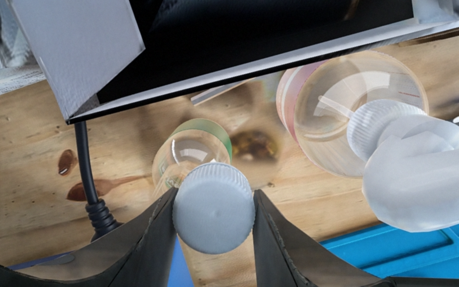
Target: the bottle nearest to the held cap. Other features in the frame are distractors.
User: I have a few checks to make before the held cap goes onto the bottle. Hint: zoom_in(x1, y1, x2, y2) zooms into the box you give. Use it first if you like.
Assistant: zoom_in(80, 27, 340, 287)
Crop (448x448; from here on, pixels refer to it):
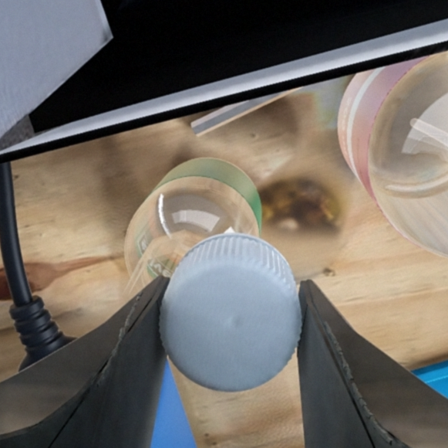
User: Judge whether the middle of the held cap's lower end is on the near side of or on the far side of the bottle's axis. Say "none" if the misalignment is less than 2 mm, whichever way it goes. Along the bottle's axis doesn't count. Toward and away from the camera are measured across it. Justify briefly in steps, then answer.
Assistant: Leading end at [233, 293], bottle at [171, 299]
Gap along the axis ≈ 6.8 mm
Pushed straight on, it lands at [234, 283]
Its miss has a component of 30.9 px to the near side
Scale that way ≈ 3.51 px/mm
Offset = 30.9 / 3.51 = 8.8 mm
So: near side
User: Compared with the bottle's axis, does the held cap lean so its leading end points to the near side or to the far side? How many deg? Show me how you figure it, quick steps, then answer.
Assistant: If it were straight, the held cap would be seen about 23° from end-on
It's seen about 18° from end-on
Its rear end leans 23 - 18 = 5° to the near side, so its leading end points to the far side
So: far side, 5°
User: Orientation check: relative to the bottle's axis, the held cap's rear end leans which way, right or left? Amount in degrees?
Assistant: 0°
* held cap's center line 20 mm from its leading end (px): [230, 322]
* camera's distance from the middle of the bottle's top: 16.4 cm
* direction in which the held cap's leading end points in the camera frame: [-0.01, -0.16, 0.99]
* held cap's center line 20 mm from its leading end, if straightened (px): [228, 329]
